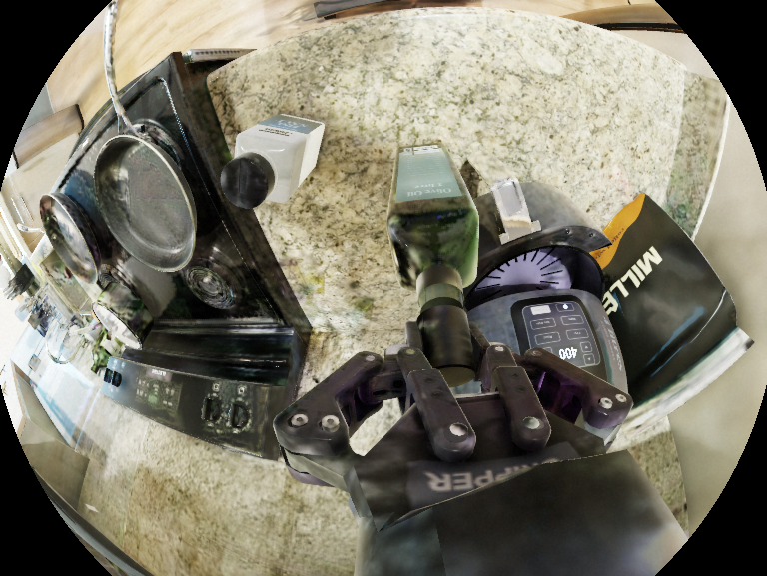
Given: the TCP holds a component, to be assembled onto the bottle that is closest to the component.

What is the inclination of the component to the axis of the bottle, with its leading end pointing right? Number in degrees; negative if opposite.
-2
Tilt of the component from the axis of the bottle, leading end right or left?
left
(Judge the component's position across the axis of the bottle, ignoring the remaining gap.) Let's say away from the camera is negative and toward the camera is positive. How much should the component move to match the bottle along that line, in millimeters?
-2 mm
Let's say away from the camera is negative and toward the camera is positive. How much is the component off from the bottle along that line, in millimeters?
+2 mm
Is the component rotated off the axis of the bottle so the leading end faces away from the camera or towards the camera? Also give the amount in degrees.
towards, 5°
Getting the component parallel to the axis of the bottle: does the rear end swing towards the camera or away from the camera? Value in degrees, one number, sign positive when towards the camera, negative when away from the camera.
5
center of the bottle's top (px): (442, 312)
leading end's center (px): (442, 320)
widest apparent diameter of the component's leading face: 51 px
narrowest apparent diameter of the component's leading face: 29 px
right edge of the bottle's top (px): (463, 309)
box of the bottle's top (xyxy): [420, 296, 463, 325]
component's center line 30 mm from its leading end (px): (447, 366)
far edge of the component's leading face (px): (443, 334)
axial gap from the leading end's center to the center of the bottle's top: 9 mm
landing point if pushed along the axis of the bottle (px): (441, 309)
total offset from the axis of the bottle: 2 mm
